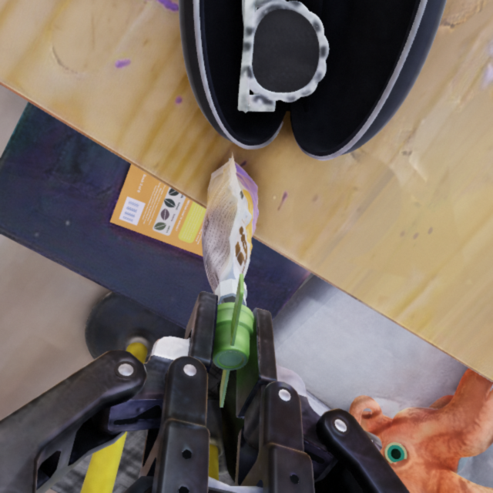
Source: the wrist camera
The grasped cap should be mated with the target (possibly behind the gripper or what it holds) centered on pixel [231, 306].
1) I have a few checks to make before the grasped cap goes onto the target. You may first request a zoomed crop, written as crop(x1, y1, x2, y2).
crop(200, 280, 300, 380)
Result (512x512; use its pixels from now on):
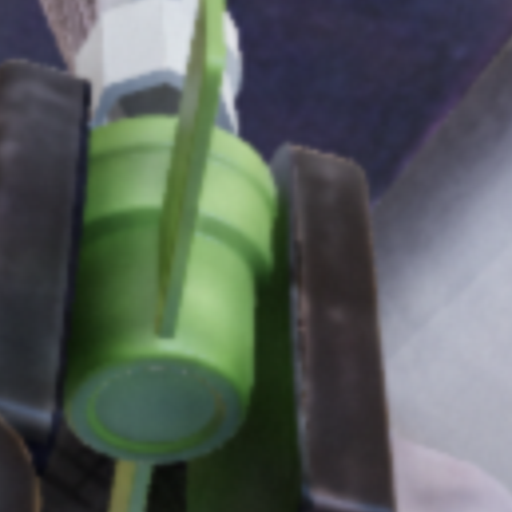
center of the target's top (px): x=158, y=137
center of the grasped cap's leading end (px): x=155, y=195
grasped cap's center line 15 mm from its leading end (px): x=157, y=355
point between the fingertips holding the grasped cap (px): x=142, y=199
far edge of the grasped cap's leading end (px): x=163, y=272
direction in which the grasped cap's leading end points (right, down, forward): [-0.04, -0.64, 0.77]
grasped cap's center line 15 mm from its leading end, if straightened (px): x=164, y=312
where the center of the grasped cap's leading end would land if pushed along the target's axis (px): x=151, y=142

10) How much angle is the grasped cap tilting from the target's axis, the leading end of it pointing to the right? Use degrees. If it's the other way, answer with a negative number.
3

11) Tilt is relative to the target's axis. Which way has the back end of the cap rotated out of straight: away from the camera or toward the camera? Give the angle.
Away from the camera, 16°

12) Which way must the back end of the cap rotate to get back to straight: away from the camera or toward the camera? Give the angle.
Toward the camera, 16°
